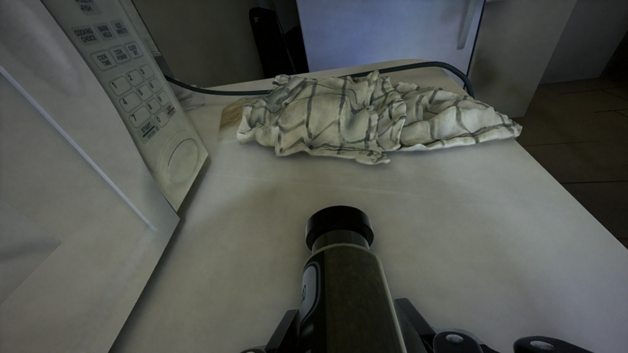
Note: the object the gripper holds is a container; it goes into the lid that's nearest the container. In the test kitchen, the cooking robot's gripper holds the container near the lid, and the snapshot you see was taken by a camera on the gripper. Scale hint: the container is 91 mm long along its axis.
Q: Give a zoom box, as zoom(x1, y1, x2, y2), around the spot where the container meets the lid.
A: zoom(240, 163, 430, 353)
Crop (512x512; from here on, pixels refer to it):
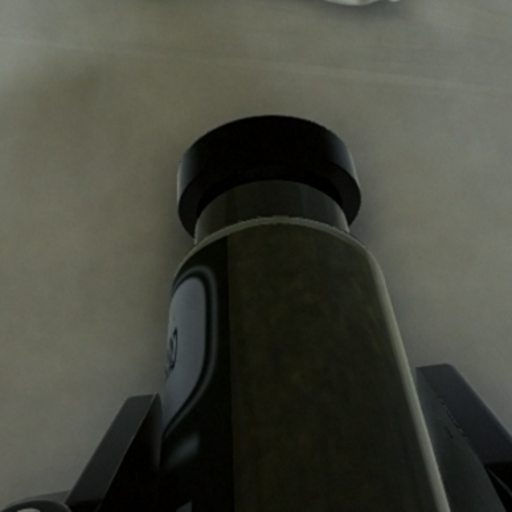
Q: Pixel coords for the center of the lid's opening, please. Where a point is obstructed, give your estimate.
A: x=269, y=211
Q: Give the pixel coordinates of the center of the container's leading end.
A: x=270, y=235
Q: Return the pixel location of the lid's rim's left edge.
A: x=197, y=218
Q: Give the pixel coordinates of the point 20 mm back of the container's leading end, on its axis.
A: x=279, y=315
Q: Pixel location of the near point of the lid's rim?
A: x=263, y=166
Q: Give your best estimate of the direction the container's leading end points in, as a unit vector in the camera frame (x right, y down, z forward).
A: [0.02, -0.52, 0.85]
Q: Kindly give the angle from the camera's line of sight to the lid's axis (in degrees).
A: 57
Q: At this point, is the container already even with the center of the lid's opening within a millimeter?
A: No
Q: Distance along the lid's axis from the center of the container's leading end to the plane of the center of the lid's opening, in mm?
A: 8.3 mm
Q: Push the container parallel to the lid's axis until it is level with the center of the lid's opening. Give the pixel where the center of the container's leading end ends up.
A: x=267, y=203
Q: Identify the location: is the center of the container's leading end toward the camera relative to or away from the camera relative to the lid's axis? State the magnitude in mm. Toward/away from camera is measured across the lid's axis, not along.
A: 3.1 mm toward
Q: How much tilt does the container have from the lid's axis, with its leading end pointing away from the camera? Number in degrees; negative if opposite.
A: 9
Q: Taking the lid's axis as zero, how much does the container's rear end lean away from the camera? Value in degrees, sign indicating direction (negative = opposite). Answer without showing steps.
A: -9
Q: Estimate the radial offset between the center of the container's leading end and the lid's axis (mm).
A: 3.1
